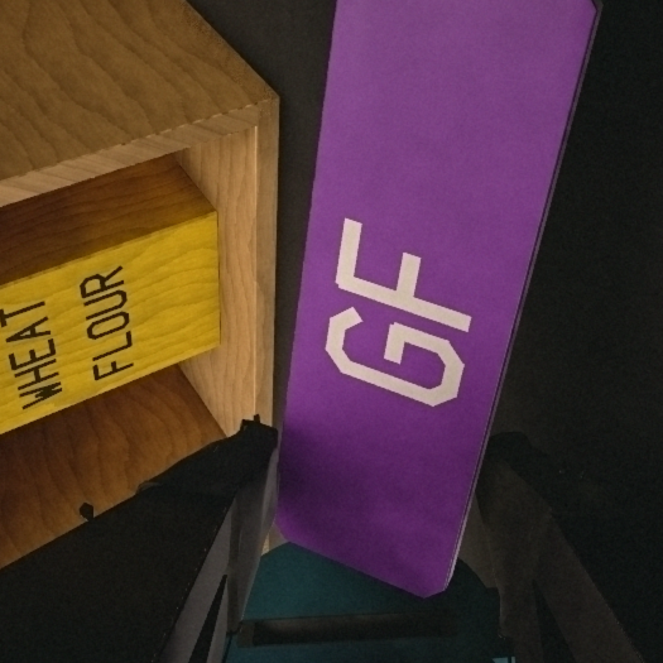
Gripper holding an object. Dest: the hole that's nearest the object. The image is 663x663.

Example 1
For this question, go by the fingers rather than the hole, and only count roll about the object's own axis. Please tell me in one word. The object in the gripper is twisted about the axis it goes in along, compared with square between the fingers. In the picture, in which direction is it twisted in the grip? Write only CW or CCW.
CW

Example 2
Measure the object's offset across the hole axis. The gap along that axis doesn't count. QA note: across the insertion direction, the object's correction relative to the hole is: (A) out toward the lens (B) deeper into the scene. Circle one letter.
A

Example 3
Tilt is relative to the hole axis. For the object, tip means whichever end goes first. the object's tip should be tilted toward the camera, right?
yes

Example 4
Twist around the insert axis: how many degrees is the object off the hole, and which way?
21.9°, clockwise

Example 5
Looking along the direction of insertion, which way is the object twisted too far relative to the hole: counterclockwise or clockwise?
clockwise

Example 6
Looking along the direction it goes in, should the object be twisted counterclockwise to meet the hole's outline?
Yes.

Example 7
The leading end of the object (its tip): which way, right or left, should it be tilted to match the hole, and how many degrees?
Right, 13.4°

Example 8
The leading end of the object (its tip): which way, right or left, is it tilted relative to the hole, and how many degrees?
Left, 13.4°

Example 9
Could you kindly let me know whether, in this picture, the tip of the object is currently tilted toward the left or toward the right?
The tip is tilted toward the left.

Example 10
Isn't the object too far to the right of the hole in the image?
Yes

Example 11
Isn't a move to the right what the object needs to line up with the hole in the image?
No
